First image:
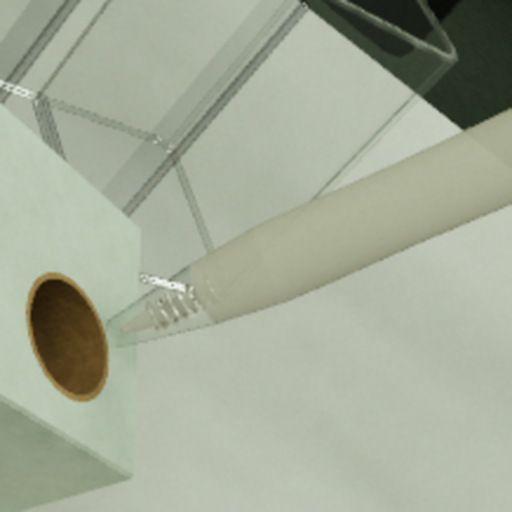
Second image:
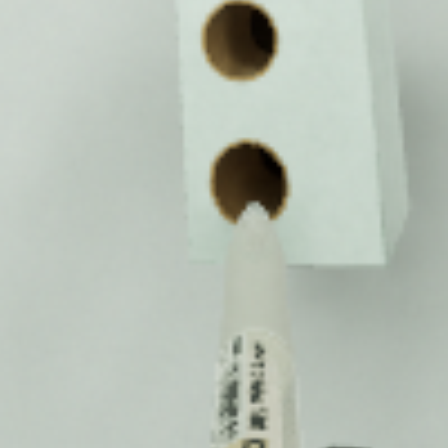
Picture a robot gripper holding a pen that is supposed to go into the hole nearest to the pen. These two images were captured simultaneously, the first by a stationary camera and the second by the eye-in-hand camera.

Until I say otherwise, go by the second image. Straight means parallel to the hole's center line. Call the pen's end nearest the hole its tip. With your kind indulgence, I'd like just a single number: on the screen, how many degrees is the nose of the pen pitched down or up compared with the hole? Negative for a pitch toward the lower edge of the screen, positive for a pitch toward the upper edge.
+6.6°
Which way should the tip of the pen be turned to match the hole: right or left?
Right
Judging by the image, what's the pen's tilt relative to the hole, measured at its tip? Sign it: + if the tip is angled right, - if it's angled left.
-12.9°
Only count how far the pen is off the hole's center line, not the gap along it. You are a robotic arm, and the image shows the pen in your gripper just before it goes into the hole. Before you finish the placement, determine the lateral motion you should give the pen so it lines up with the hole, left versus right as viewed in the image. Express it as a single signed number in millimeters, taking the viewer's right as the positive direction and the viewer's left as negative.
-1.8 mm
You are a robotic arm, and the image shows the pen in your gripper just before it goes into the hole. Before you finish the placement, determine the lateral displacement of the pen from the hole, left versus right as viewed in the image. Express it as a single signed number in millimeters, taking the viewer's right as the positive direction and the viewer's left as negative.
+1.8 mm
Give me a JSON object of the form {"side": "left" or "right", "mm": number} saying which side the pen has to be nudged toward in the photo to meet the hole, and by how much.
{"side": "left", "mm": 1.8}
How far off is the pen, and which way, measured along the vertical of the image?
4.3 mm toward the bottom
